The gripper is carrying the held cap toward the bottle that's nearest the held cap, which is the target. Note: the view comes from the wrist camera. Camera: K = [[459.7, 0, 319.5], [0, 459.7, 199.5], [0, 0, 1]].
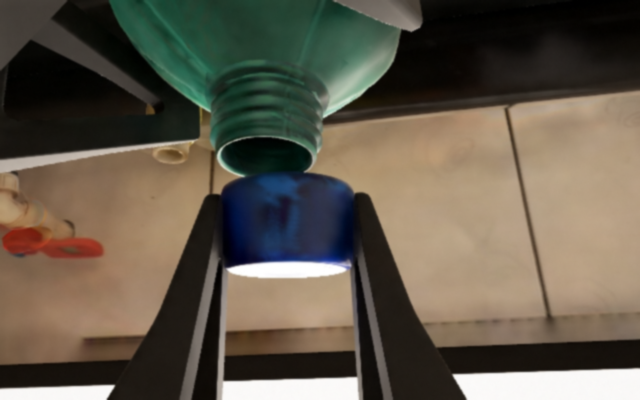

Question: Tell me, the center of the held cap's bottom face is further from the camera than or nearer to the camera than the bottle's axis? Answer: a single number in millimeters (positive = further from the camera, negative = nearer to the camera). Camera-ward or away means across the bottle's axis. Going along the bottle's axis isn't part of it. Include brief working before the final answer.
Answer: Leading end at (288, 193), bottle at (266, 159)
Gap along the axis ≈ 9.9 mm
Pushed straight on, it lands at (288, 159)
Its miss has a component of 1.0 px nearer to the camera
Scale that way ≈ 1.67 px/mm
Offset = 1.0 / 1.67 = 0.6 mm
Answer: -0.6
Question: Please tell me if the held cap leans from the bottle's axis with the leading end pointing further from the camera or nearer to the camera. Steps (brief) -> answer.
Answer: Leading end at (288, 193)
20 mm back along its center line: (288, 269)
If it were straight, that would be at (288, 268)
The difference has a component of 1.8 px further from the camera
At about 0.93 px/mm, that's 1.8 / 0.93 = 1.9 mm
Its tail end leans asin(1.9 / 20) = 5° that way, so its leading end points nearer to the camera
Answer: Nearer
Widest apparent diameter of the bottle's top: 102 px
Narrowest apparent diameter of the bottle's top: 46 px
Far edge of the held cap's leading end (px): (286, 210)
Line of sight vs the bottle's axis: 63°
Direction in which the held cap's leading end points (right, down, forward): [-0.02, -0.96, 0.28]
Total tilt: 6°
